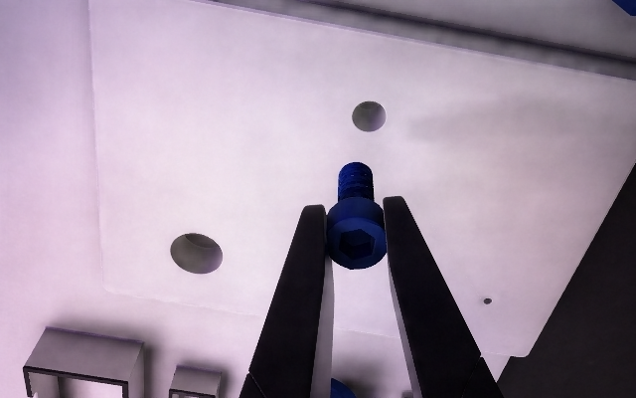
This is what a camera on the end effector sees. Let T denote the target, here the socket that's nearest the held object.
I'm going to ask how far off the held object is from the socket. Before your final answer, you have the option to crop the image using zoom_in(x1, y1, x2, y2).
zoom_in(220, 70, 420, 270)
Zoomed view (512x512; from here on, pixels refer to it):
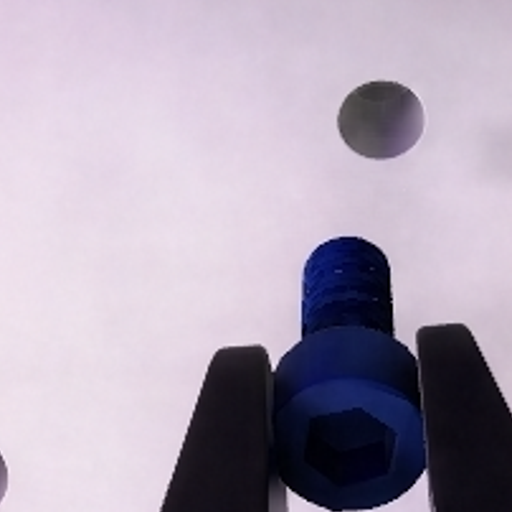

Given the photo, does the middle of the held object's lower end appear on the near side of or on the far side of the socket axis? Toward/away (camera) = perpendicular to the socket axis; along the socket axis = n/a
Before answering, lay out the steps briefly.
Leading end at [346, 272], socket at [381, 121]
Gap along the axis ≈ 25.8 mm
Pushed straight in, it lands at [346, 142]
Its miss has a component of 20.9 px to the far side
Scale that way ≈ 8.49 px/mm
Offset = 20.9 / 8.49 = 2.5 mm
So: Far side

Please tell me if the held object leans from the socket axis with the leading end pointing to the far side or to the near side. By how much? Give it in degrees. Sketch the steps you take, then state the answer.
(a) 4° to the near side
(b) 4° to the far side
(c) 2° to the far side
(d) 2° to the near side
If it were straight, the held object would be seen about 32° from end-on
It's seen about 28° from end-on
Its tail end leans 32 - 28 = 4° to the near side, so its leading end points to the far side
So: b

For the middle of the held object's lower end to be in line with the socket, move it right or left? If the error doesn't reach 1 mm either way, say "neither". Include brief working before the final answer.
Leading end at [346, 272], socket at [381, 121]
Gap along the axis ≈ 25.8 mm
Pushed straight in, it lands at [346, 142]
Its miss has a component of 35.0 px left
Scale that way ≈ 9.44 px/mm
Offset = 35.0 / 9.44 = 3.7 mm
So: Right
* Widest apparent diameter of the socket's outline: 85 px
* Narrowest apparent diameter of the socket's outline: 76 px
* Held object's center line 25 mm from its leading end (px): [349, 423]
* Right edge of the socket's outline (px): [424, 119]
